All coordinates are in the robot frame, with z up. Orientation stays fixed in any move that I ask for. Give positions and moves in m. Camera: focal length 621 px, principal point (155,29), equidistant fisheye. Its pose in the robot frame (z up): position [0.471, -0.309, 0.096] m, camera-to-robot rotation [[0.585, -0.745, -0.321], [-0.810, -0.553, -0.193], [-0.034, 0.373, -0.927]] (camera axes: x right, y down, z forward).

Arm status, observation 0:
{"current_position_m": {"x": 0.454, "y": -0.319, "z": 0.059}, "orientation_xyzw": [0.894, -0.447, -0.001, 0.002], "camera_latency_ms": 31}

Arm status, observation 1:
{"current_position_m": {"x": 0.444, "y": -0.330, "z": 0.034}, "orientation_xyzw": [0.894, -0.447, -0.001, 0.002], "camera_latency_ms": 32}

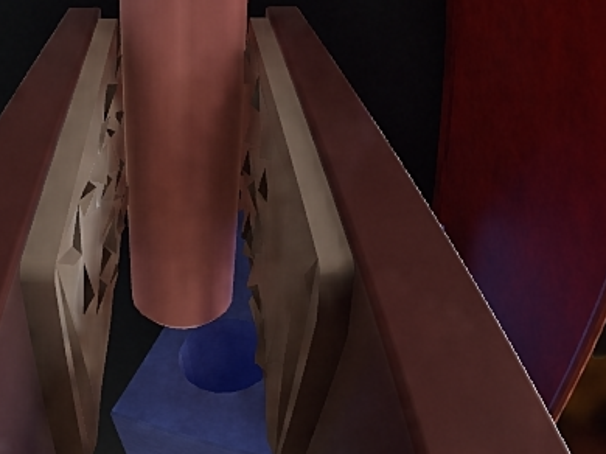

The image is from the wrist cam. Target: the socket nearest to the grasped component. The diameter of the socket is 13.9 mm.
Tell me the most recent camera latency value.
32 ms

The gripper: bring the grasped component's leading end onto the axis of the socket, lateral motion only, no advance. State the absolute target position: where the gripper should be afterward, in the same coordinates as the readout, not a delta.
{"x": 0.447, "y": -0.333, "z": 0.032}
